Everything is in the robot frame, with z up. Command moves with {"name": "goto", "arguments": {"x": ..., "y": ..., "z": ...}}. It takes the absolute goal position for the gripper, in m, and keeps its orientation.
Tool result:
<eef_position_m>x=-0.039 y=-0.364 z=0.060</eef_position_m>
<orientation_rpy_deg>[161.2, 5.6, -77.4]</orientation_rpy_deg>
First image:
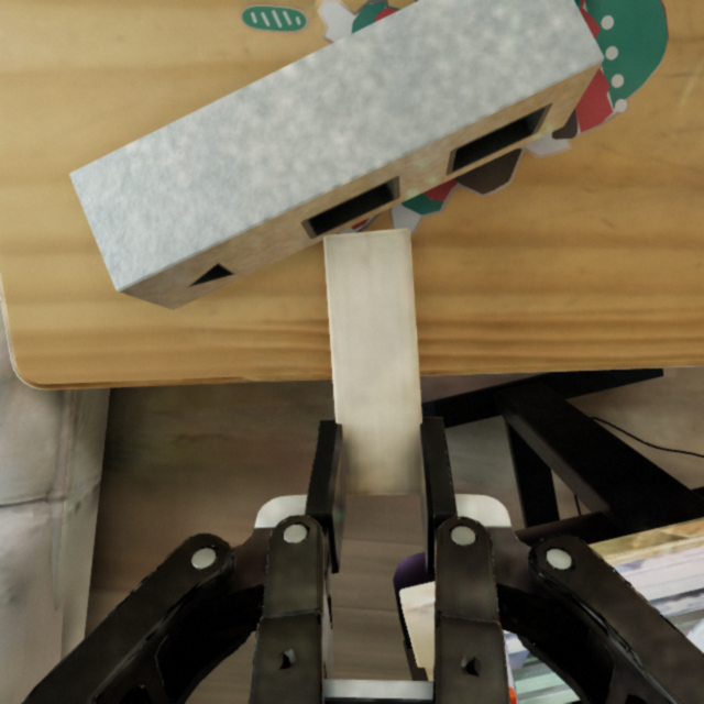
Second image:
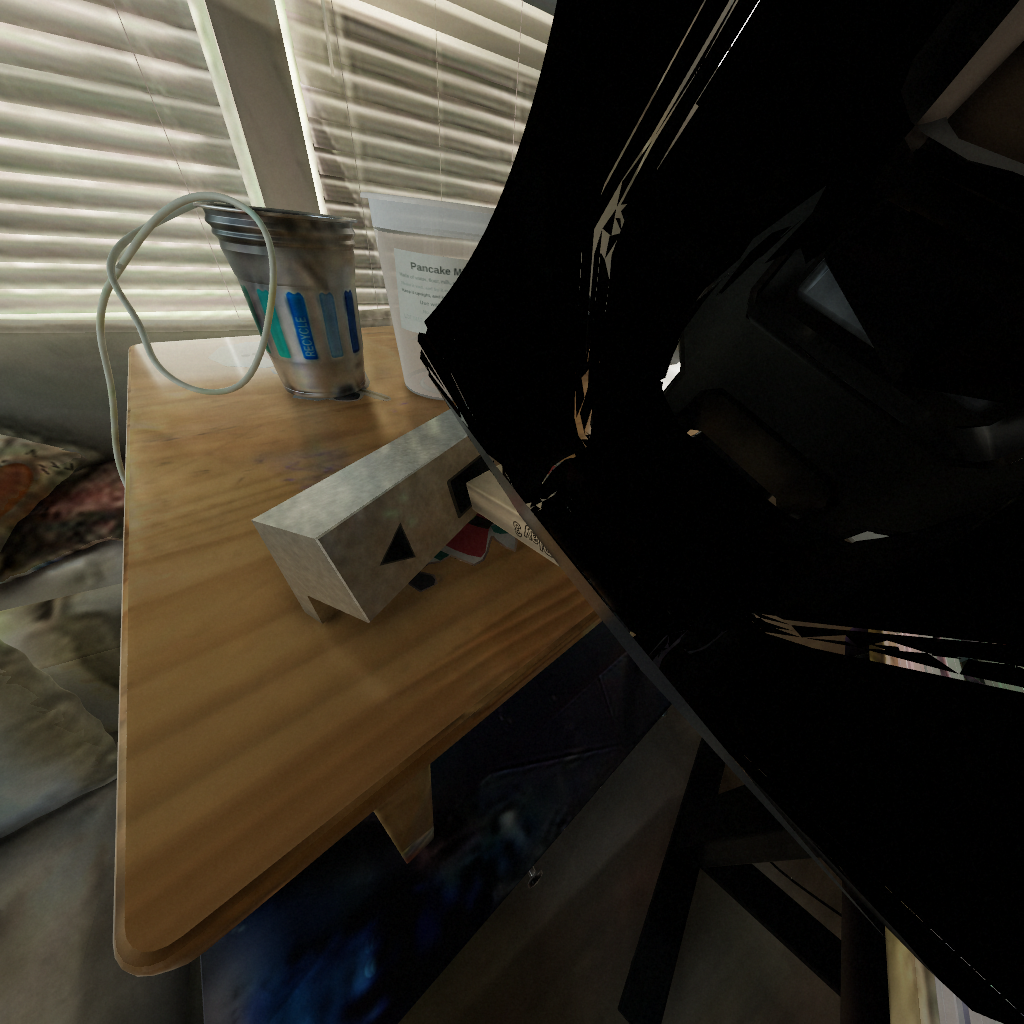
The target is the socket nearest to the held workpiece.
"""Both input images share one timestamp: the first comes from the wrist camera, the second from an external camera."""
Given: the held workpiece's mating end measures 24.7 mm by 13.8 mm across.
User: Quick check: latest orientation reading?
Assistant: [161.2, 5.6, -77.4]
